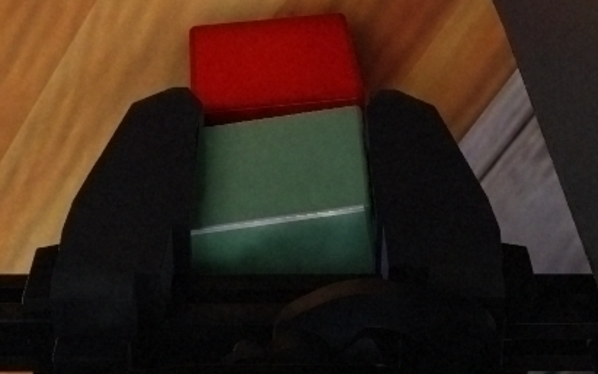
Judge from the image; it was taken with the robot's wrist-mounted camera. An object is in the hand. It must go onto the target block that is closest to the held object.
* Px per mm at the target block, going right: 5.7

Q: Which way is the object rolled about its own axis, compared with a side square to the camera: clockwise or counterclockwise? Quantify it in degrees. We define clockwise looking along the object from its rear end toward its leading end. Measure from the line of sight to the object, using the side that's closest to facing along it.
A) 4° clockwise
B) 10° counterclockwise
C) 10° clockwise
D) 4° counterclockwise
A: B
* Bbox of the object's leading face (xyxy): [182, 103, 383, 269]
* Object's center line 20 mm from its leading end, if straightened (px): [296, 268]

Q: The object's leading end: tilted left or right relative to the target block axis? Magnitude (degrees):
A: Right, 4°

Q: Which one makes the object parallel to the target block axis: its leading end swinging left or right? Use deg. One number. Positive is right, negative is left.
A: -4
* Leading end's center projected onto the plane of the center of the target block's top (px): [280, 152]
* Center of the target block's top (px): [283, 171]
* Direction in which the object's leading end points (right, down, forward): [-0.02, -0.48, 0.88]

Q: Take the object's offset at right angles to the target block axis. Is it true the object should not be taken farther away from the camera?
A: No

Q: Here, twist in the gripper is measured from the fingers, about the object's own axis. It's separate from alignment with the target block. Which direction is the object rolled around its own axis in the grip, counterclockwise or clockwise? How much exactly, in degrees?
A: Counterclockwise, 9°

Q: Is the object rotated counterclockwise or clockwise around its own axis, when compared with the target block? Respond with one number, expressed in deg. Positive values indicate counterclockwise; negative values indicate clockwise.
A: 6

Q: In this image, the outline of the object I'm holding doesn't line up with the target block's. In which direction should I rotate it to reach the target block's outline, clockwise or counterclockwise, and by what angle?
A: Clockwise, 6°.
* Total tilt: 5°
